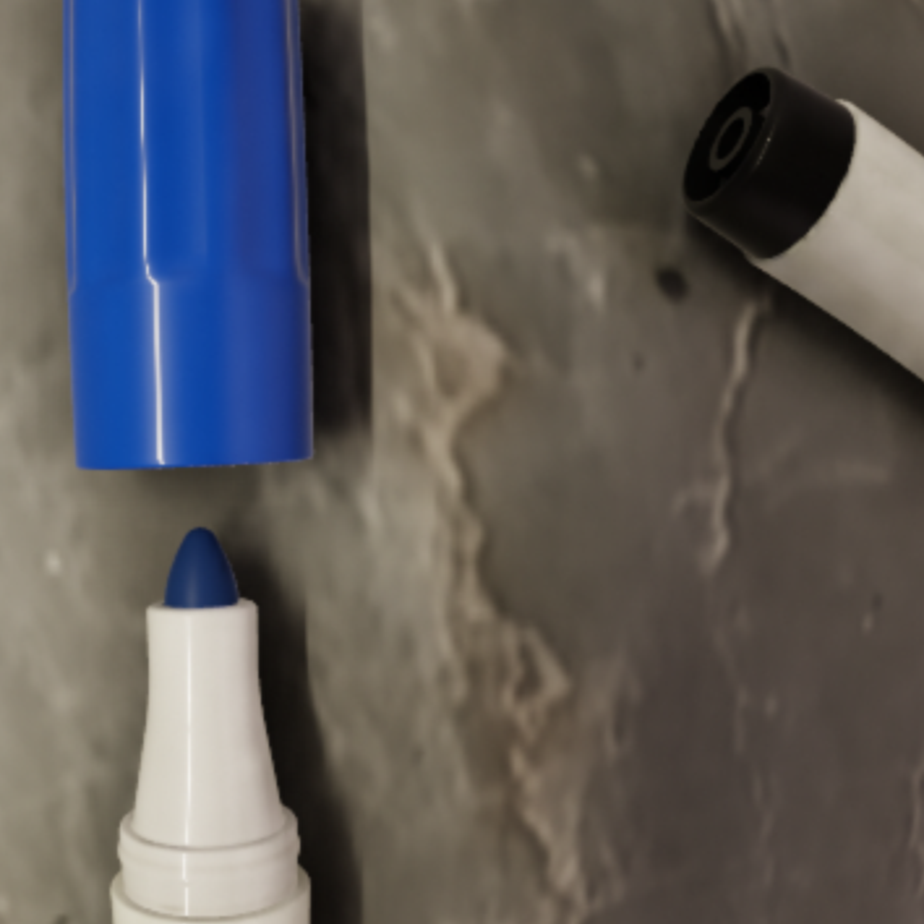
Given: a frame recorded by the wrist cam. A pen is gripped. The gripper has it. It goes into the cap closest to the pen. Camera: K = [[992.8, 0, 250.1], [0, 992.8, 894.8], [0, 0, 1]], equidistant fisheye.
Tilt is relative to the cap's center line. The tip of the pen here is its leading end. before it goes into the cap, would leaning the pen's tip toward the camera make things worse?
no

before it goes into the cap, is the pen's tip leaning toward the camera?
no

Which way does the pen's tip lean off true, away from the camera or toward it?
Away
